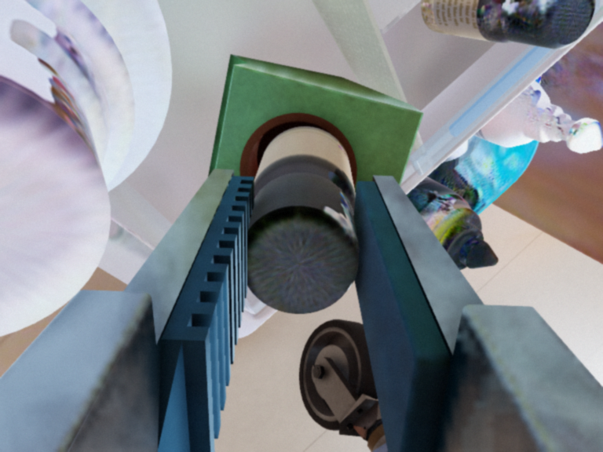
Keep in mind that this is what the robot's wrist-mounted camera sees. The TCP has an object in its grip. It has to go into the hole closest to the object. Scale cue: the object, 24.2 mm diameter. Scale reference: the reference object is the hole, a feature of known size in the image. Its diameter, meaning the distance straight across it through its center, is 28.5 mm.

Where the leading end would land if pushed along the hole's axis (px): (305, 167)
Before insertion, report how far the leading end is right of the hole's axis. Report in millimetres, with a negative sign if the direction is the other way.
2.2
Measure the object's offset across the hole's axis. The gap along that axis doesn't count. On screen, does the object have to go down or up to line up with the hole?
Down
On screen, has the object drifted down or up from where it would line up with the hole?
Up
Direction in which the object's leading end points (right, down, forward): [0.03, -0.38, 0.93]
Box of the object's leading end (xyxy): [261, 125, 349, 210]
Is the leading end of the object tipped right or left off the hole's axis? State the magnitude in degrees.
2° left
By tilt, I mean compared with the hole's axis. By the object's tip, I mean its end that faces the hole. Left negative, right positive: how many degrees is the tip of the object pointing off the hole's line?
-2°
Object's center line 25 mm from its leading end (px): (303, 199)
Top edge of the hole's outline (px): (297, 121)
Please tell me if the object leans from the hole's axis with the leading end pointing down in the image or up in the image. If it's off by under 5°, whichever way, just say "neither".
neither
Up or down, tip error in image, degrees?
Up 2°
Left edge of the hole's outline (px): (247, 172)
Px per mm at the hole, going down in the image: 3.5
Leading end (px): (305, 169)
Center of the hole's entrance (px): (297, 172)
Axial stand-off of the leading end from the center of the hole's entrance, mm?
Unclear when looking along the axis: roughly 0 to 8 mm. A side view would help.
